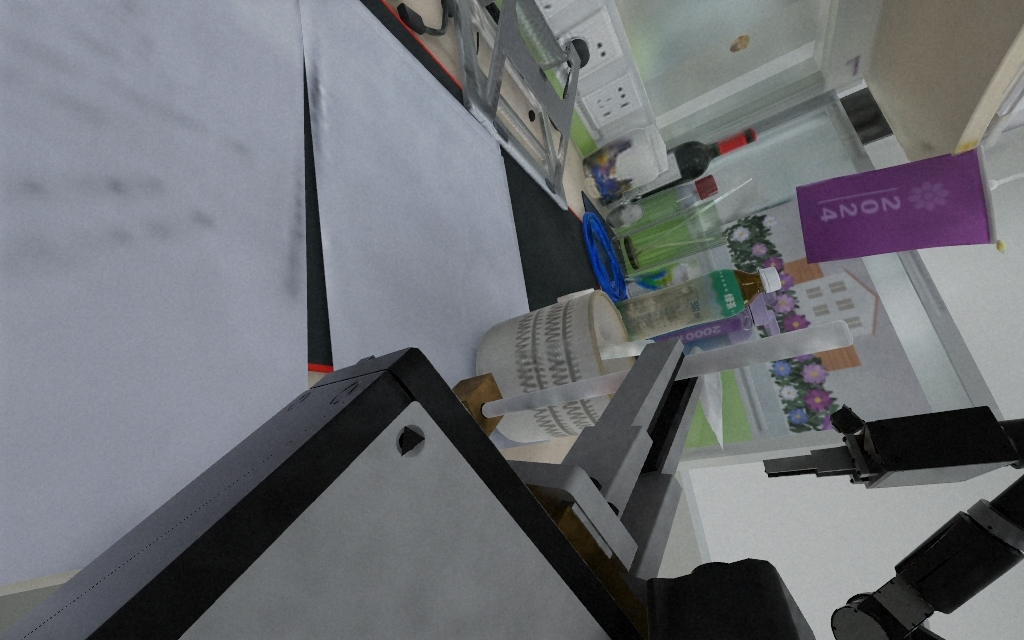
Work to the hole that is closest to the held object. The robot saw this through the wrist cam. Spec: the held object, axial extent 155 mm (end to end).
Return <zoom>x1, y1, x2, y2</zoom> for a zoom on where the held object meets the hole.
<zoom>460, 360, 560, 460</zoom>
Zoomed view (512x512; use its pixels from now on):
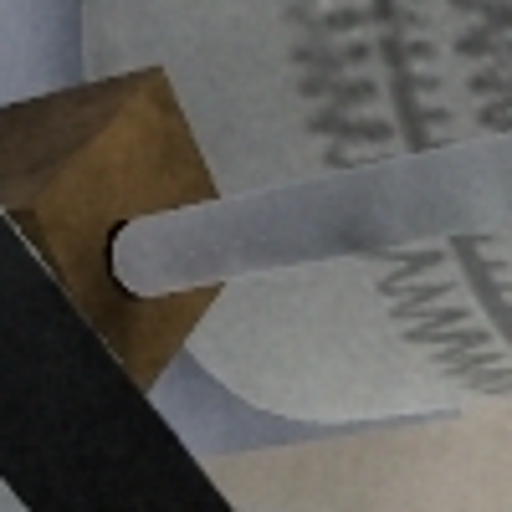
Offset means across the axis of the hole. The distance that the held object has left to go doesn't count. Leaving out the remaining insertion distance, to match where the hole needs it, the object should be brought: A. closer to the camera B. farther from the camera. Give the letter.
B
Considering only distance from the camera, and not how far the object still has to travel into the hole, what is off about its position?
It is too close to the camera
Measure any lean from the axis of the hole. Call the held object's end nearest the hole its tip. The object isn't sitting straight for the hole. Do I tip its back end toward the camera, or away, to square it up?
Away
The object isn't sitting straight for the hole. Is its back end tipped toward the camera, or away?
Toward
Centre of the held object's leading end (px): (134, 259)
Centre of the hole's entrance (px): (128, 260)
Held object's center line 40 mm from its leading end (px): (434, 194)
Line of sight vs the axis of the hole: 57°
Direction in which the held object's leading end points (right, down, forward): [-0.72, 0.29, 0.63]
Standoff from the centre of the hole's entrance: 3.1 mm
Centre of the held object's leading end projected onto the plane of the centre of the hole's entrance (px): (110, 264)
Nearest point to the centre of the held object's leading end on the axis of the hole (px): (152, 255)
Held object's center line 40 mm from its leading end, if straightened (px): (483, 185)
